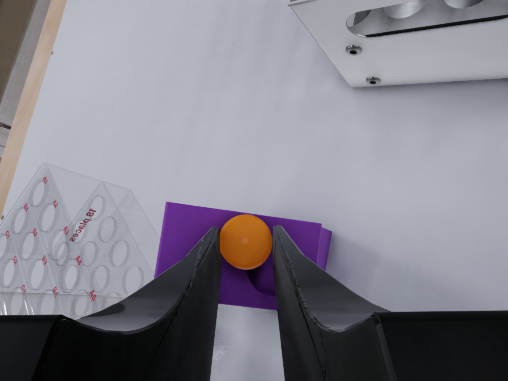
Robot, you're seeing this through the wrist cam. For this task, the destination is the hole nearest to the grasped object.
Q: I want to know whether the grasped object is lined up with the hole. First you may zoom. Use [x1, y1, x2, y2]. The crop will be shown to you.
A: [100, 160, 310, 370]
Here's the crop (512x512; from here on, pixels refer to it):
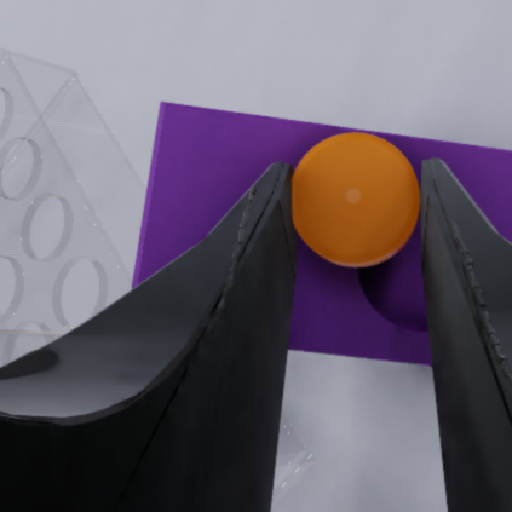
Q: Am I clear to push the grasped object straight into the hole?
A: No. Swing the grasped object's back end 8° right and 11° down in the image, pivoting on its leading end. Shift the grasped object 1.22 cm right and 1.03 cm down in the image. Then push it straight in.
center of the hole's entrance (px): (425, 261)
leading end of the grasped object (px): (357, 203)
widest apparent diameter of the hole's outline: 140 px
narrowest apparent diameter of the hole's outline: 135 px
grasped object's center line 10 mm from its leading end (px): (353, 196)
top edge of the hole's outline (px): (425, 192)
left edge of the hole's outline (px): (357, 263)
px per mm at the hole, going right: 5.7
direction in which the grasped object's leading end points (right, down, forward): [0.03, 0.25, 0.97]
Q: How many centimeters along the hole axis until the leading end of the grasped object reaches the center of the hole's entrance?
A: Can't tell exactly from nearly end-on: about 0.00 to 1.10 cm. A look from the side would help.
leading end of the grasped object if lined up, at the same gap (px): (428, 264)
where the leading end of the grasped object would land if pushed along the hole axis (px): (355, 202)
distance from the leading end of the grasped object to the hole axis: 1.59 cm
